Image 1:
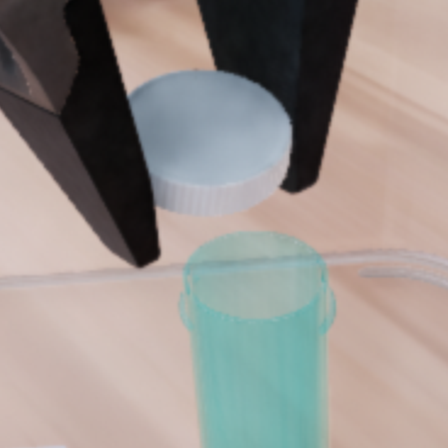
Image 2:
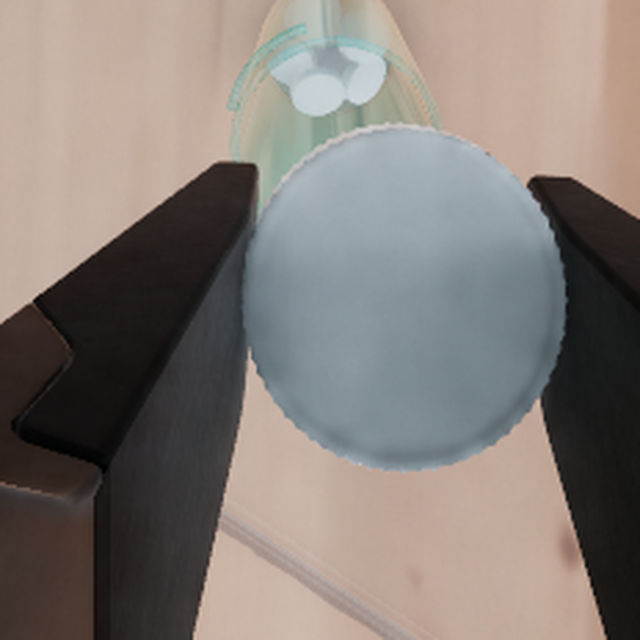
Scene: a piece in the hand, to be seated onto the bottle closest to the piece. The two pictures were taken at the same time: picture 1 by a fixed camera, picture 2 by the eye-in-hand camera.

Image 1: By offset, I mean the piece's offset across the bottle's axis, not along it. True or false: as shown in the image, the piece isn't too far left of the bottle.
False
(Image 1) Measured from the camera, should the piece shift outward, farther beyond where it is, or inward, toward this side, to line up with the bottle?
Inward
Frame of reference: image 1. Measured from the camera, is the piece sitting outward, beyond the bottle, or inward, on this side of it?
Outward
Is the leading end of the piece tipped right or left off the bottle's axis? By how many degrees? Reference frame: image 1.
7° left
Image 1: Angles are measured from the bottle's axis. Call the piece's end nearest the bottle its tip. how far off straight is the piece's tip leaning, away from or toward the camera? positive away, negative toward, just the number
+9°
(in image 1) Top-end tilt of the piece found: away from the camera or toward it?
The top end is tilted 9° toward the camera.
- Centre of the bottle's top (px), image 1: [254, 274]
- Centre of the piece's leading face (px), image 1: [199, 155]
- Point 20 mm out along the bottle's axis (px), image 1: [248, 175]
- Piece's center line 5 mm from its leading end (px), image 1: [201, 132]
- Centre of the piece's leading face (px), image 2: [398, 281]
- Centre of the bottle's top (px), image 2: [336, 144]
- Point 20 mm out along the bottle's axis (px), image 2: [341, 204]
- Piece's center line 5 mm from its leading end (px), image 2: [403, 292]
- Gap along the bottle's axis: 2.3 cm
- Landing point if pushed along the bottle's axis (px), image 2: [381, 195]
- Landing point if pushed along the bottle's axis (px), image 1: [208, 270]
